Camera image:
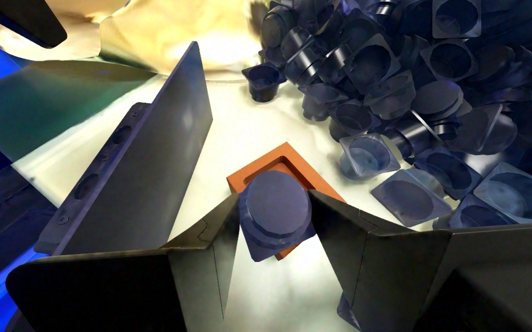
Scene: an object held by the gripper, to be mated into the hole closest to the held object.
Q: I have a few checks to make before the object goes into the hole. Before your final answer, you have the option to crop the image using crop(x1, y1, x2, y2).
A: crop(150, 62, 420, 332)
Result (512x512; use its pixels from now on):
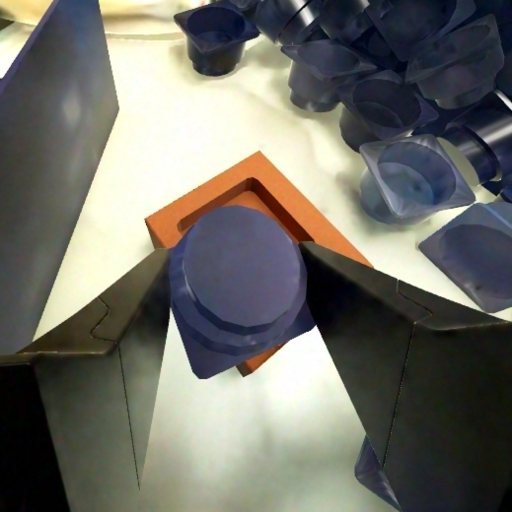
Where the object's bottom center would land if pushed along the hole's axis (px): [230, 300]
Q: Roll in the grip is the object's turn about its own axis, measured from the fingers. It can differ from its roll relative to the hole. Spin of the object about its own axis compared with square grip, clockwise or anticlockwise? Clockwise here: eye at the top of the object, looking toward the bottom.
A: Anticlockwise
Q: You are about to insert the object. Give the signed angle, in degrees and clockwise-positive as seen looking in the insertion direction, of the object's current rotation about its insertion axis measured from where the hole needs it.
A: +14°
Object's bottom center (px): [233, 290]
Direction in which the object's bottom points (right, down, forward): [-0.04, 0.51, 0.86]
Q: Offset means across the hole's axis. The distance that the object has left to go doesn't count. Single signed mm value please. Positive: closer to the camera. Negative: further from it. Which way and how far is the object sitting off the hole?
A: 27.9
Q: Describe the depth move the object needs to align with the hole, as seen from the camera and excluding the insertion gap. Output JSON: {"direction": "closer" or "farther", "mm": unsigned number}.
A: {"direction": "farther", "mm": 27.9}
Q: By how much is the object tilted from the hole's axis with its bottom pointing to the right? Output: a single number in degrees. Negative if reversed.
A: 0
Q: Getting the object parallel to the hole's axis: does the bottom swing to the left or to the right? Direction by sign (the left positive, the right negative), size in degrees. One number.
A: 0
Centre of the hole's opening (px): [246, 235]
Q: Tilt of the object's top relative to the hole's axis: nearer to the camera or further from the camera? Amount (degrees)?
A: 1° further
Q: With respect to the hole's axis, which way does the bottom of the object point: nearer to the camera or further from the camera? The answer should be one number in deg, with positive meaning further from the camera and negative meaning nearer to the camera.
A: -1
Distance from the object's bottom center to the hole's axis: 27.9 mm
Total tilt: 1°
